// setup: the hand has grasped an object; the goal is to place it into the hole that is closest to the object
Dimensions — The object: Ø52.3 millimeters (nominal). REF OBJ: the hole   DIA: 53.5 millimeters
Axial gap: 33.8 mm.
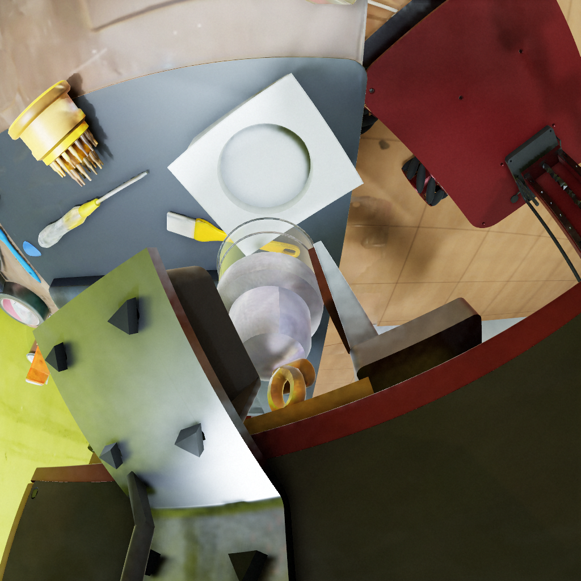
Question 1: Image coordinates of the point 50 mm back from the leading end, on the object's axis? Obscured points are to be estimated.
(269, 326)

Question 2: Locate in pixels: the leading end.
(267, 265)

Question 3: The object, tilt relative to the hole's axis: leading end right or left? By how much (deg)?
left, 1.1°

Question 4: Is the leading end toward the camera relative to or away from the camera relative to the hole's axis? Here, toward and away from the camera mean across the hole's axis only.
away

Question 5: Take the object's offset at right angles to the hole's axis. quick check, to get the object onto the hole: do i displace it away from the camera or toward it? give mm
toward the camera, 41.2 mm

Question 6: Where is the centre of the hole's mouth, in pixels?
(265, 170)

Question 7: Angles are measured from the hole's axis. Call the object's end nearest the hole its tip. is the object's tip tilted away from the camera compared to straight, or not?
yes

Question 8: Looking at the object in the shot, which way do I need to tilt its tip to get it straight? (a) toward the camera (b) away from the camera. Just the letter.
a

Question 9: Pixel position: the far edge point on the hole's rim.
(262, 214)

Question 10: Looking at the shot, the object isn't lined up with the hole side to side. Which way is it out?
Right

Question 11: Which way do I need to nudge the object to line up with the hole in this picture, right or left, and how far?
Left, 4.0 mm

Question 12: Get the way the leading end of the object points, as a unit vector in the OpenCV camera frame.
[-0.08, -0.53, 0.85]
